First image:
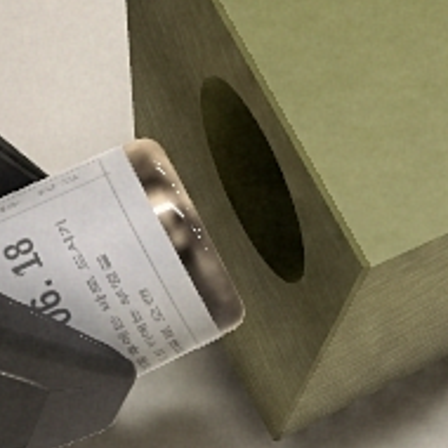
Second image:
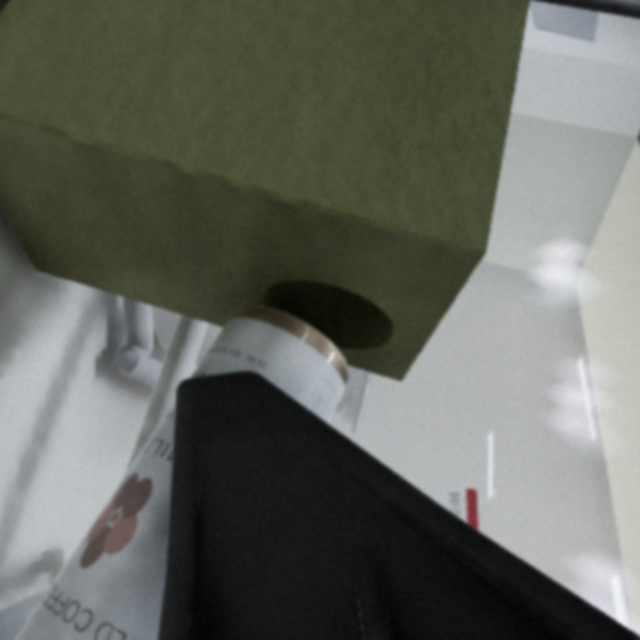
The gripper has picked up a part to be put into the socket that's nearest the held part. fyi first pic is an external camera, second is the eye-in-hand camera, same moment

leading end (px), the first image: (203,228)
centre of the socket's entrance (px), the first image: (251,183)
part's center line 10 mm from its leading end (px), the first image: (123,266)
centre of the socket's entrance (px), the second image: (327,317)
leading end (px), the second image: (293,343)
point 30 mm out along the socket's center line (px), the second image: (277,480)
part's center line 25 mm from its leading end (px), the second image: (219,467)
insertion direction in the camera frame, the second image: [0.28, -0.83, 0.49]
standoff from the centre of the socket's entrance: 6.2 mm
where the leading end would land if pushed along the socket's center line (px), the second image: (303,313)
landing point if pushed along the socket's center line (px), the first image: (252,209)

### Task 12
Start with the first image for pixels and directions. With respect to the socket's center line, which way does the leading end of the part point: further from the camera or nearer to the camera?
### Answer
nearer

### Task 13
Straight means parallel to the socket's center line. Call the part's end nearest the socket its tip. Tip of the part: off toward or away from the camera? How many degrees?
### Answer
Toward, 11°

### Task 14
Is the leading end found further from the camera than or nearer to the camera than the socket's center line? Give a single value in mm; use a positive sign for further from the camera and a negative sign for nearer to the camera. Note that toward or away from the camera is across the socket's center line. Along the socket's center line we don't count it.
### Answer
+3.7

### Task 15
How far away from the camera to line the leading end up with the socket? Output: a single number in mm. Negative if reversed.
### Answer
-3.7

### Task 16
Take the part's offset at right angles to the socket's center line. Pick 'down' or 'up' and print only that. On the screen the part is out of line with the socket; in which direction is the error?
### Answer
down

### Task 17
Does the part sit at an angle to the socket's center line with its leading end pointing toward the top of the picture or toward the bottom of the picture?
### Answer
up

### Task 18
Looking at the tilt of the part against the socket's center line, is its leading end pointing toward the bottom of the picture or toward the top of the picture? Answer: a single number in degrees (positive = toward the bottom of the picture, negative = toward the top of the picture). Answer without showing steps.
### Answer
-3

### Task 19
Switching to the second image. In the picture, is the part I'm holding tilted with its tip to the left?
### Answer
No

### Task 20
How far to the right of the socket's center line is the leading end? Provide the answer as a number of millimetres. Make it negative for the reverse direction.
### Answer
-4.4

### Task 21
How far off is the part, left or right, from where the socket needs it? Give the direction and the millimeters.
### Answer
4.4 mm left
